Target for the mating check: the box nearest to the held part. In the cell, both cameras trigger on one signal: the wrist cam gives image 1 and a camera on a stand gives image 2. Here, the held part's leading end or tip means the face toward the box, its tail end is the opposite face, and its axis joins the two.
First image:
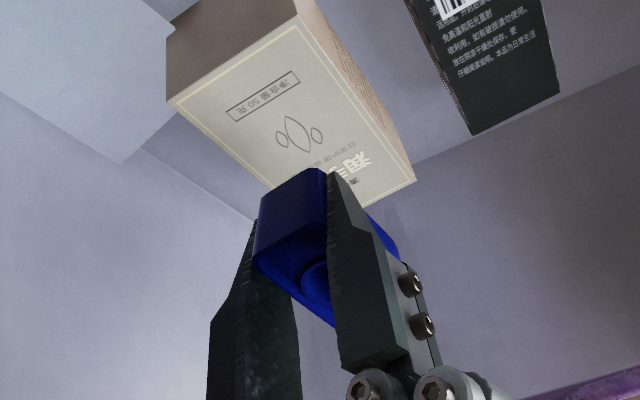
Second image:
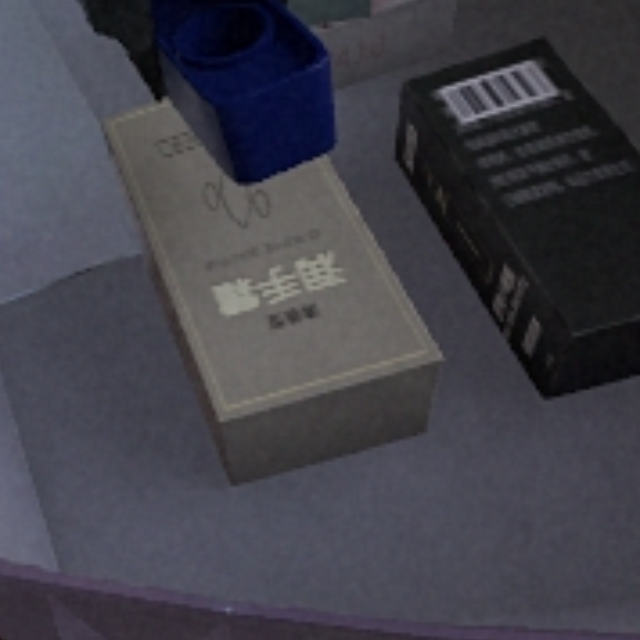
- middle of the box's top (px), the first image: (310, 147)
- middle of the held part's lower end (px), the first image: (331, 223)
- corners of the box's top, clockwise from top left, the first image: (166, 102), (300, 14), (417, 181), (316, 231)
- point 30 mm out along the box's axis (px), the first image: (326, 211)
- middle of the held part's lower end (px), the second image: (242, 113)
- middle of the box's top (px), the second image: (248, 220)
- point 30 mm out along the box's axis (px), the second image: (241, 150)
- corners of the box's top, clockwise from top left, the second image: (100, 117), (273, 59), (443, 357), (216, 420)
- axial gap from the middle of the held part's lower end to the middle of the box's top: 38.1 mm
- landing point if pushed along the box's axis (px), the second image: (250, 206)
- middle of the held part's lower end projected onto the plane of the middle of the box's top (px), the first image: (310, 139)

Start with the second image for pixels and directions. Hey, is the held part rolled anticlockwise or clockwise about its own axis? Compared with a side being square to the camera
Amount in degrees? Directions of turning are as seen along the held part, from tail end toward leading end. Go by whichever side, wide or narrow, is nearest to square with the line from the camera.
17 deg anticlockwise

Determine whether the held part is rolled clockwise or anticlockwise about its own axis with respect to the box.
anticlockwise

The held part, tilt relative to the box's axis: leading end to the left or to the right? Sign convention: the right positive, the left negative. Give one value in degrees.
6

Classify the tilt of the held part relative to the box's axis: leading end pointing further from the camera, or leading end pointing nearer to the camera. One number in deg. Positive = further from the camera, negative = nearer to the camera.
-11

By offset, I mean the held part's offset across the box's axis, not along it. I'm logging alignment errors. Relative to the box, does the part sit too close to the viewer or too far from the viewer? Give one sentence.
It sits too far from the viewer.

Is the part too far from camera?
Yes
